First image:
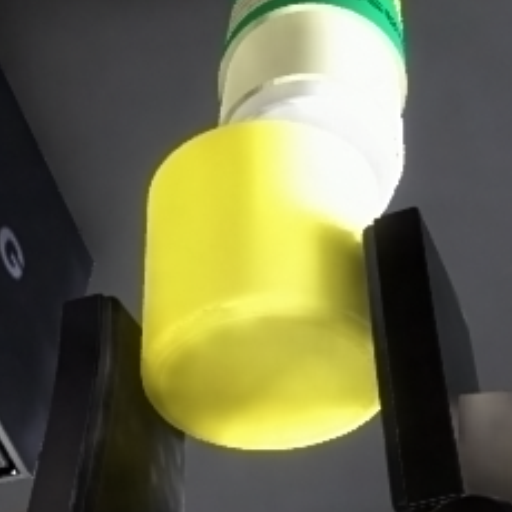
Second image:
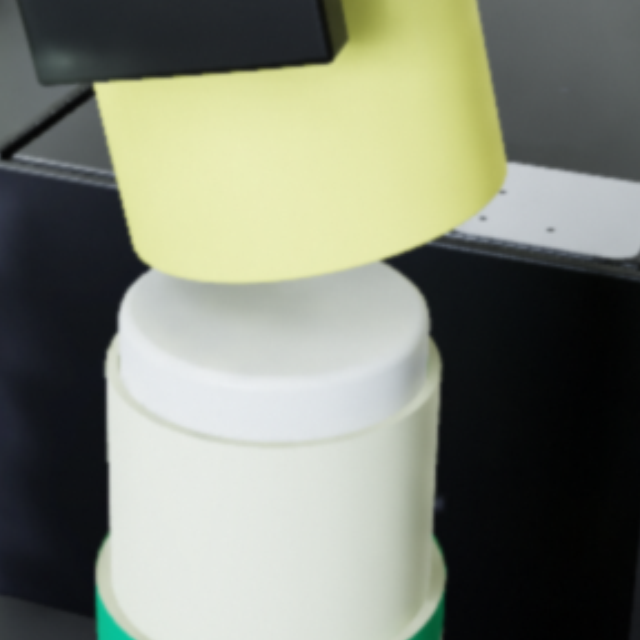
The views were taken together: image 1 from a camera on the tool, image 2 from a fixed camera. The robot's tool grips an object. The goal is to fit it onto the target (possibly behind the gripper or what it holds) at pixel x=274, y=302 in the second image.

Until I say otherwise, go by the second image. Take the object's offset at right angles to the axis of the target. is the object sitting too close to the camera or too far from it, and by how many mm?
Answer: too far from the camera, 4.6 mm
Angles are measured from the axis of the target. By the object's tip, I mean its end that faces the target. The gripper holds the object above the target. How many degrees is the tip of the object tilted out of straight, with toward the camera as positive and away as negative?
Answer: +3°
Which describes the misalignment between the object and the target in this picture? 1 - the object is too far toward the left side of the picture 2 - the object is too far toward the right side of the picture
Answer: 2
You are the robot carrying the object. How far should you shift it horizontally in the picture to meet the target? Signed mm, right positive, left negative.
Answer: -3.4 mm
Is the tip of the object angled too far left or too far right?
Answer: Too far right
